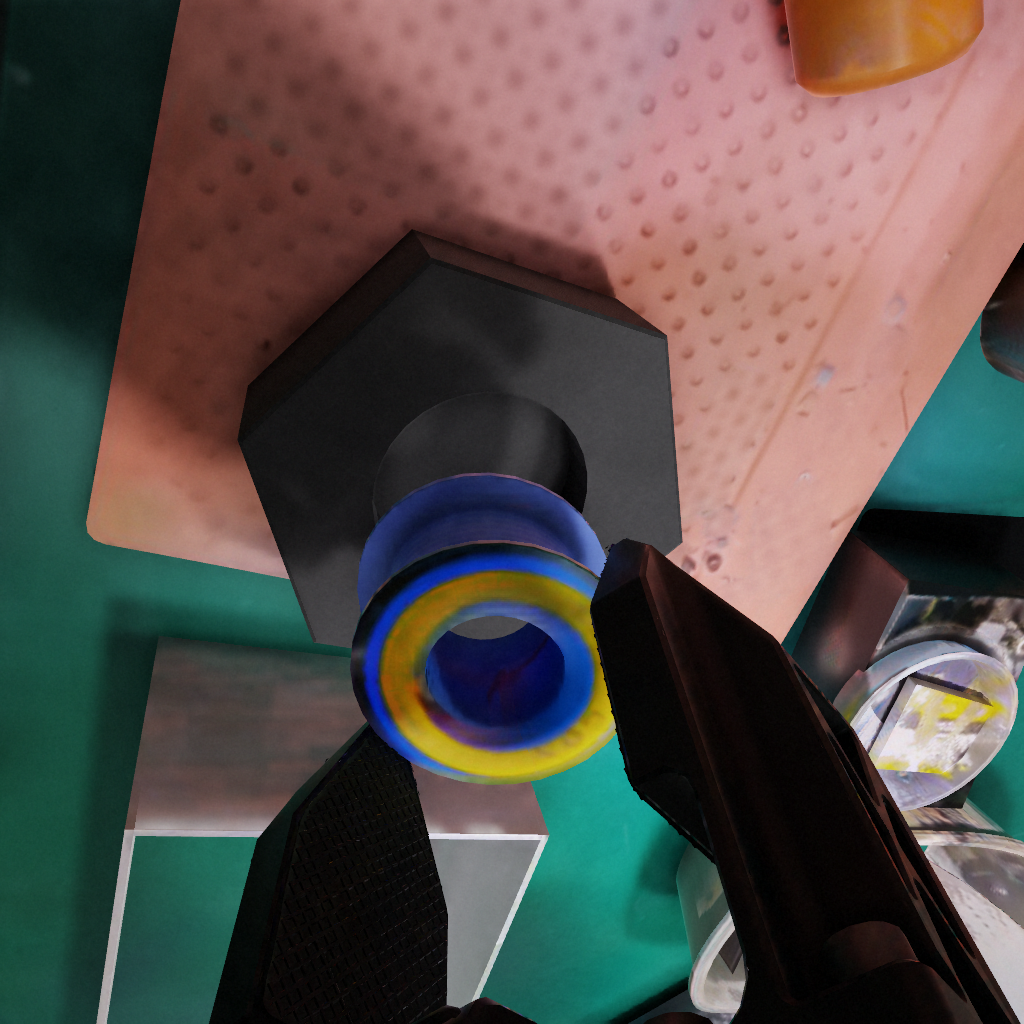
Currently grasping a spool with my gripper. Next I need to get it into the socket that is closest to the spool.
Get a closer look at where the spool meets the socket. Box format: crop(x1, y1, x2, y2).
crop(140, 280, 630, 770)
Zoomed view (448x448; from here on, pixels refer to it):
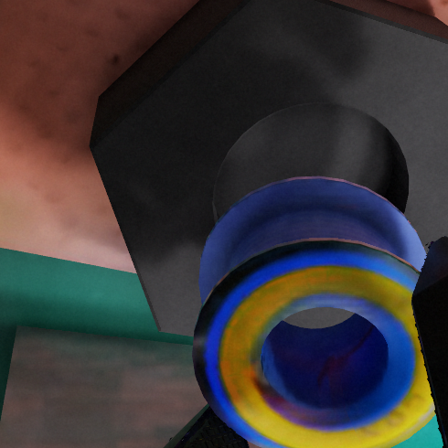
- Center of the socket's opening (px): [313, 198]
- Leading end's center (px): [314, 282]
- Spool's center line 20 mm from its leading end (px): [308, 349]
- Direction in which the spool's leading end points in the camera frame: [0.01, -0.46, 0.89]
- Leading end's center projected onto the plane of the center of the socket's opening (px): [290, 212]
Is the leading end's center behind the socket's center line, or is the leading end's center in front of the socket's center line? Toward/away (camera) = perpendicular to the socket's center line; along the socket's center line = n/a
Behind
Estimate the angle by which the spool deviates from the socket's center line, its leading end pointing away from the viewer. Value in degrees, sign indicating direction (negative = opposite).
5
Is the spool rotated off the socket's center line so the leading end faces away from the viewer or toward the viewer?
Away
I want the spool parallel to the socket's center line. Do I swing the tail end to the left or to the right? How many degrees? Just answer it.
Right, 12 deg
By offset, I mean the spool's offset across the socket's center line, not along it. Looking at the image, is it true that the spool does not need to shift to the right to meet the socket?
No
